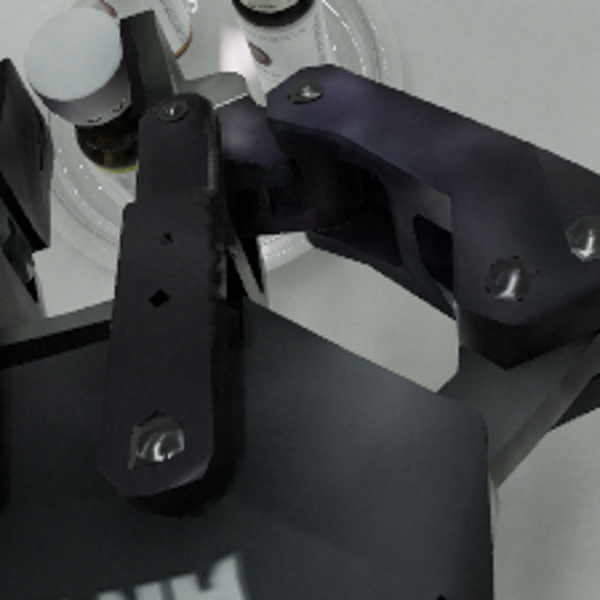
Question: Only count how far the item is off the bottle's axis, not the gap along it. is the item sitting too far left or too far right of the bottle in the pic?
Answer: too far right

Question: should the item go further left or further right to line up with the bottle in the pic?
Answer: further left

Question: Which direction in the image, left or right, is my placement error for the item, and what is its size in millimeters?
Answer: Right, 6.8 mm

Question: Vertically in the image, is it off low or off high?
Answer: Low

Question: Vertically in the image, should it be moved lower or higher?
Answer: Higher

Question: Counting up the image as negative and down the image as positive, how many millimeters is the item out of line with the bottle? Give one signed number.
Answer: +7.2 mm
